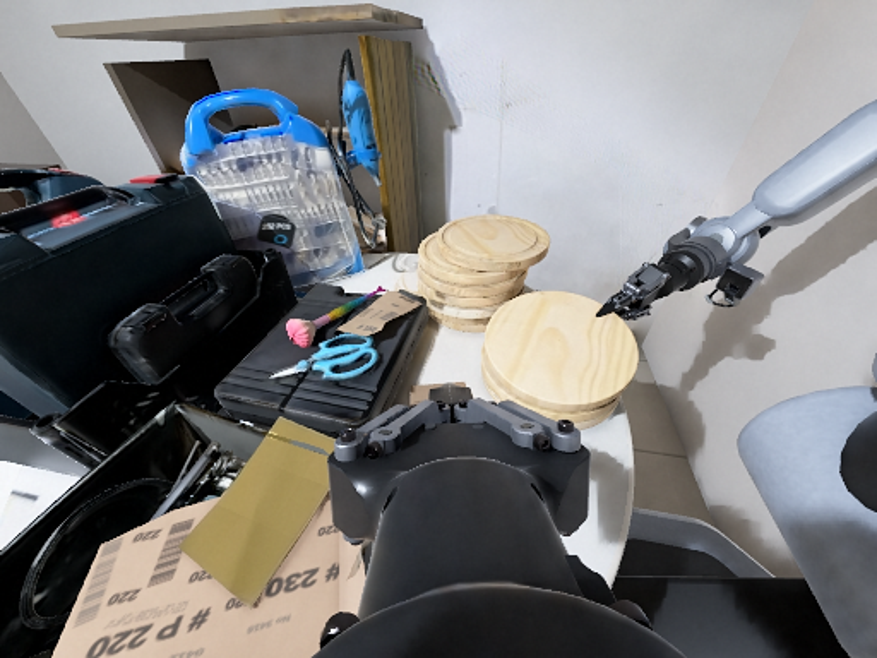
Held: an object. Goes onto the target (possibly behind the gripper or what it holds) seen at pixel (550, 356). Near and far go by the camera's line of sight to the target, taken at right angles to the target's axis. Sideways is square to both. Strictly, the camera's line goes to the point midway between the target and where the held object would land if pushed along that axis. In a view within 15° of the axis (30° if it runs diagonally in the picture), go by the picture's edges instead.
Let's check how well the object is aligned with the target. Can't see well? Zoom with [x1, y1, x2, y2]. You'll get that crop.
[420, 230, 680, 490]
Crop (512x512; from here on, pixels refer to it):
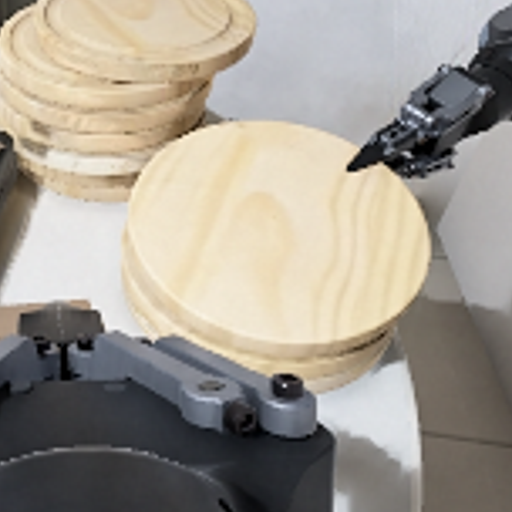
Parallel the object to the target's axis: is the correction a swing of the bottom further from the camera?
no
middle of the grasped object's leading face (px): (267, 231)
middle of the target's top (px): (256, 250)
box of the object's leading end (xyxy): [129, 136, 420, 357]
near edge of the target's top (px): (228, 352)
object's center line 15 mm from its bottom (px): (271, 218)
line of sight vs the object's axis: 40 degrees
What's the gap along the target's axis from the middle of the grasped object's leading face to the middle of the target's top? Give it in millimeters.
Can't tell exactly from this far: probably 0 to 45 mm. A closer look would help.
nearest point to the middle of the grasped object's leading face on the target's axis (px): (261, 231)
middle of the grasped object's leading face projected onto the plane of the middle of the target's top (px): (262, 250)
